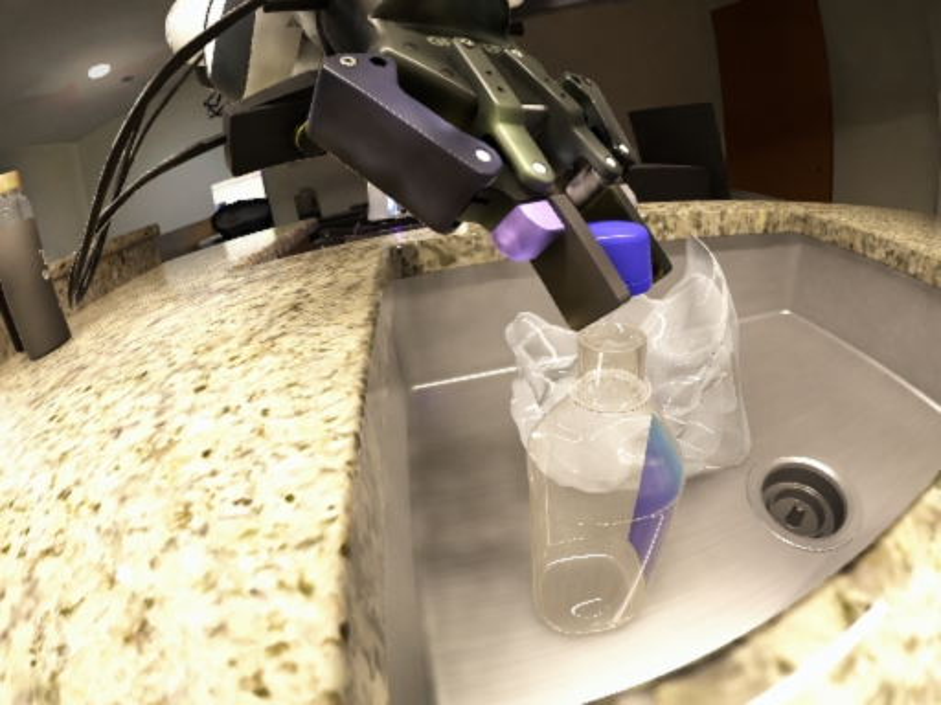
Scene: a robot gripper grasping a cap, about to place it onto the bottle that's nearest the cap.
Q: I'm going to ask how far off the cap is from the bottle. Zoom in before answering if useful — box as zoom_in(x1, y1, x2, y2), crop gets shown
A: zoom_in(510, 200, 700, 390)
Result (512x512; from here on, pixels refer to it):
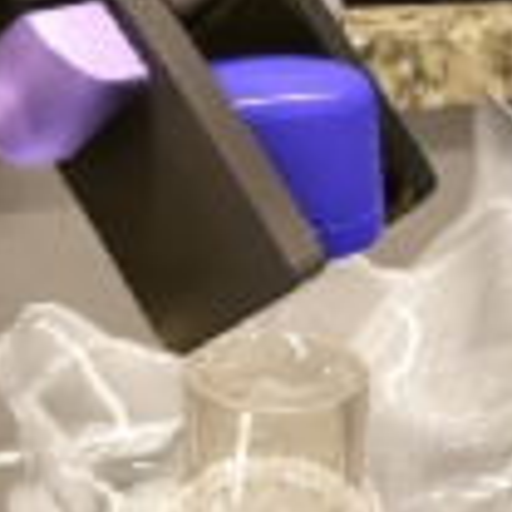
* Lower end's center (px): x=264, y=230
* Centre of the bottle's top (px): x=275, y=368
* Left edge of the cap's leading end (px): x=147, y=233
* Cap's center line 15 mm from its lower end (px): x=257, y=111
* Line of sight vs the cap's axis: 73°
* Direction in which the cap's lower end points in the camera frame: [0.16, 0.89, 0.42]
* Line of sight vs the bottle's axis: 64°
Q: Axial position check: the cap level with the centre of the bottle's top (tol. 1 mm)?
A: No
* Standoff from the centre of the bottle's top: 18.3 mm
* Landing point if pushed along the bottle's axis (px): x=263, y=363
